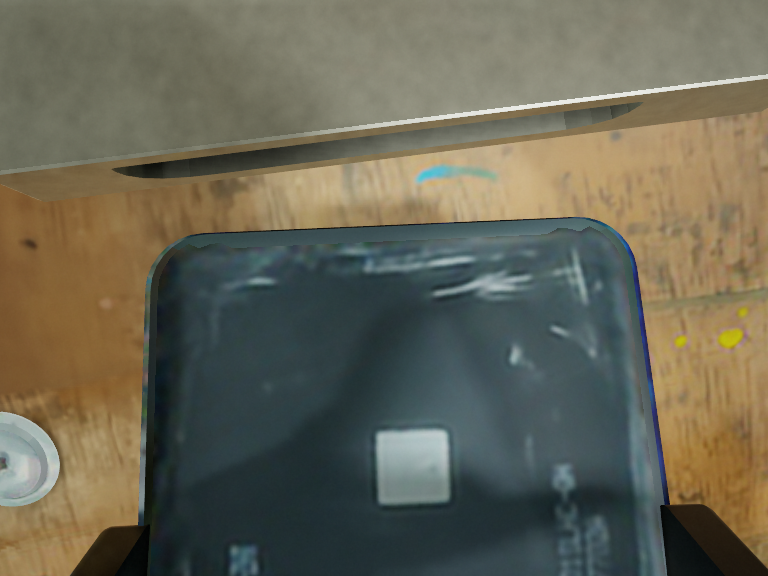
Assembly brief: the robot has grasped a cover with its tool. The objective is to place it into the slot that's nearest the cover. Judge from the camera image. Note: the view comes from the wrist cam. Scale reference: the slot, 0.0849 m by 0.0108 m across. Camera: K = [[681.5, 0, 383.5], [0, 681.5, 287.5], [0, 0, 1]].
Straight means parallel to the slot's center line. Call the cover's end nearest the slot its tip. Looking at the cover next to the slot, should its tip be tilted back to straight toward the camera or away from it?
Its tip should be tilted back toward the camera.
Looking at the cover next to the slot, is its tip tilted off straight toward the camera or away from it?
Its tip is tilted off away from the camera.
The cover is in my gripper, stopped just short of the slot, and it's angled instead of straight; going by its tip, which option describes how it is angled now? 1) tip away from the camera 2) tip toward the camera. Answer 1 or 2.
1
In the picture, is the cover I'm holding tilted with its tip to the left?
No
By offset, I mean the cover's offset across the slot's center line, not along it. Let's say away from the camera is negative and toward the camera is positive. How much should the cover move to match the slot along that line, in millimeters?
+1.5 mm
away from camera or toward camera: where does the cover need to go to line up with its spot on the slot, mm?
toward camera, 1.5 mm
